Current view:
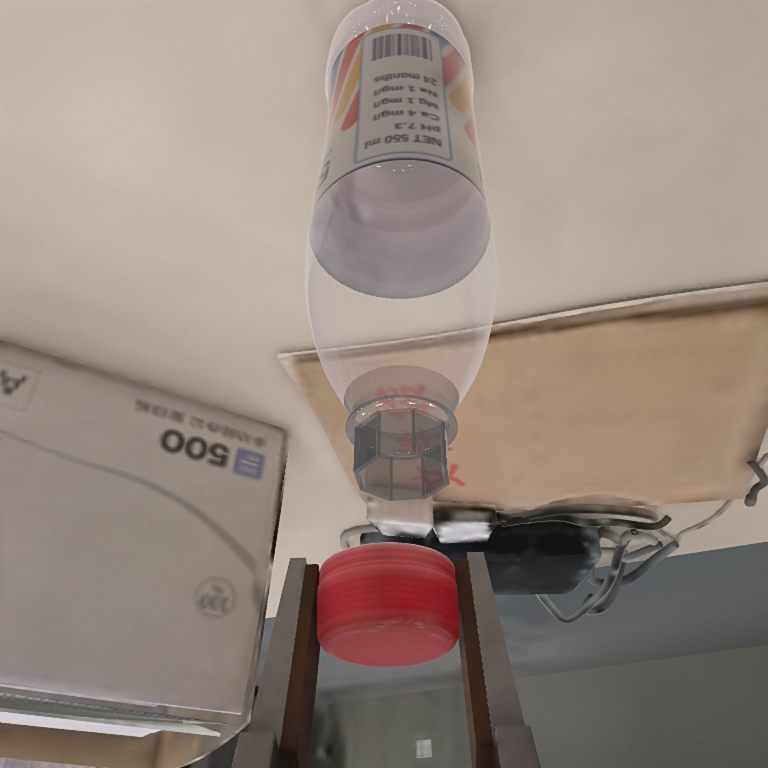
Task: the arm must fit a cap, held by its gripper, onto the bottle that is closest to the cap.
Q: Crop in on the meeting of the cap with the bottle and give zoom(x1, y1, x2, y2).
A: zoom(130, 280, 560, 710)
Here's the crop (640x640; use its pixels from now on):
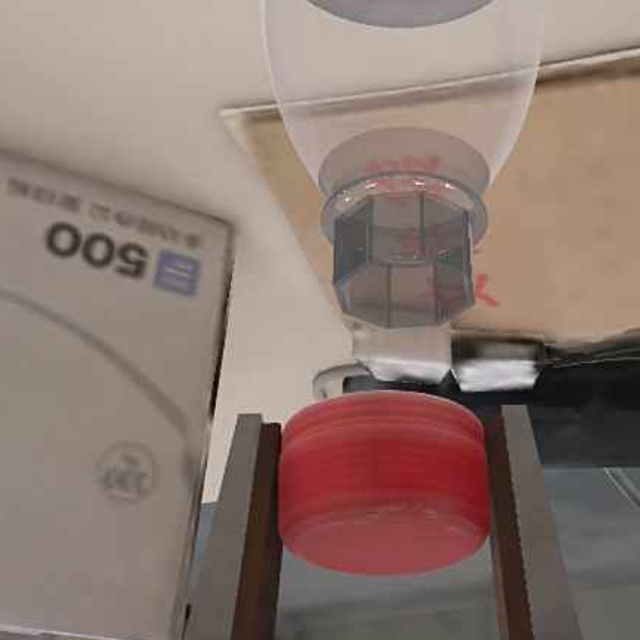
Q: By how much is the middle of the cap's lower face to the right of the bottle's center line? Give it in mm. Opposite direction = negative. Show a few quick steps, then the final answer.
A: Leading end at [383, 432], bottle at [404, 294]
Gap along the axis ≈ 30.3 mm
Pushed straight on, it lands at [383, 268]
Its miss has a component of 21.0 px to the left
Scale that way ≈ 5.58 px/mm
Offset = 21.0 / 5.58 = 3.8 mm
Answer: -3.8
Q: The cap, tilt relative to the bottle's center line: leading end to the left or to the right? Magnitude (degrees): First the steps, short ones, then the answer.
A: Leading end at [383, 432]
10 mm back along its center line: [384, 495]
If it were straight, that would be at [382, 495]
The difference has a component of 1.1 px to the right
At about 6.56 px/mm, that's 1.1 / 6.56 = 0.2 mm
Its tail end leans asin(0.2 / 10) = 1° that way, so its leading end points to the left
Answer: 1° left
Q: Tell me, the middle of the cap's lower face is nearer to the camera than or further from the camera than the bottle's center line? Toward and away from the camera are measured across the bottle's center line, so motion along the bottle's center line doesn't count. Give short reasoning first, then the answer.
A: Leading end at [383, 432], bottle at [404, 294]
Gap along the axis ≈ 30.3 mm
Pushed straight on, it lands at [383, 268]
Its miss has a component of 26.1 px nearer to the camera
Scale that way ≈ 2.86 px/mm
Offset = 26.1 / 2.86 = 9.1 mm
Answer: Nearer
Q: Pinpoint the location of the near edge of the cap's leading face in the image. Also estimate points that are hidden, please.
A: [382, 389]
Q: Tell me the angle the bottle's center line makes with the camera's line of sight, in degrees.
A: 60
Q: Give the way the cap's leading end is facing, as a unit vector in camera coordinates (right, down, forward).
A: [-0.01, -0.79, 0.61]
